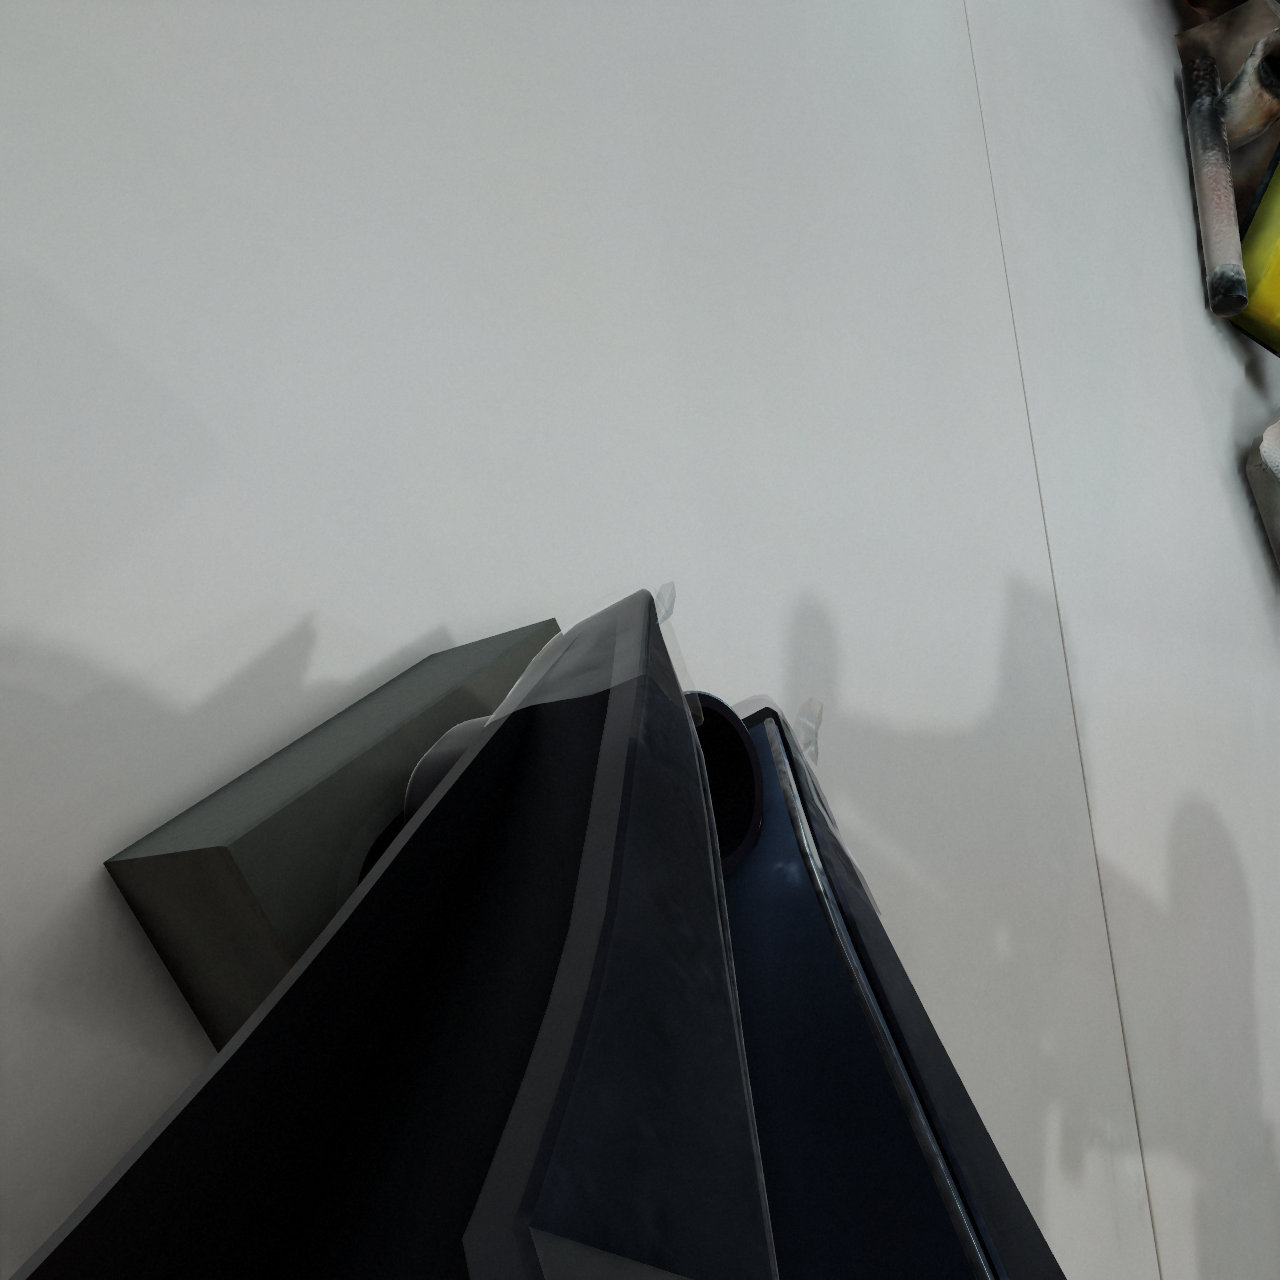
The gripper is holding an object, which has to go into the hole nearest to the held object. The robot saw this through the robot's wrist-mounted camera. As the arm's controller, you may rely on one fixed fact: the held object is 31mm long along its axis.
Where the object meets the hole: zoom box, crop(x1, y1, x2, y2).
crop(170, 450, 790, 1070)
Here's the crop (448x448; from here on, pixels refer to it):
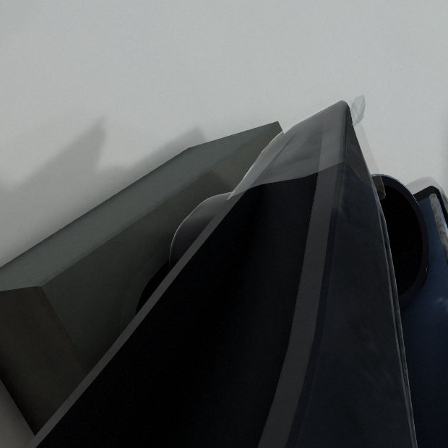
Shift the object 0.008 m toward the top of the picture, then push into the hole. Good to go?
No. That move goes the wrong way. Move the object 0.008 m toward the bottom of the picture. Then guide it straight in.
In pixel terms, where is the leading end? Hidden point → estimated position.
(214, 257)
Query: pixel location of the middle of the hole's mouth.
(193, 318)
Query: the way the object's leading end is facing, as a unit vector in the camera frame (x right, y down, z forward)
[-0.73, 0.18, 0.66]
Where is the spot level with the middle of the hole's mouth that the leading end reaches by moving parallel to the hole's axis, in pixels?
(184, 262)
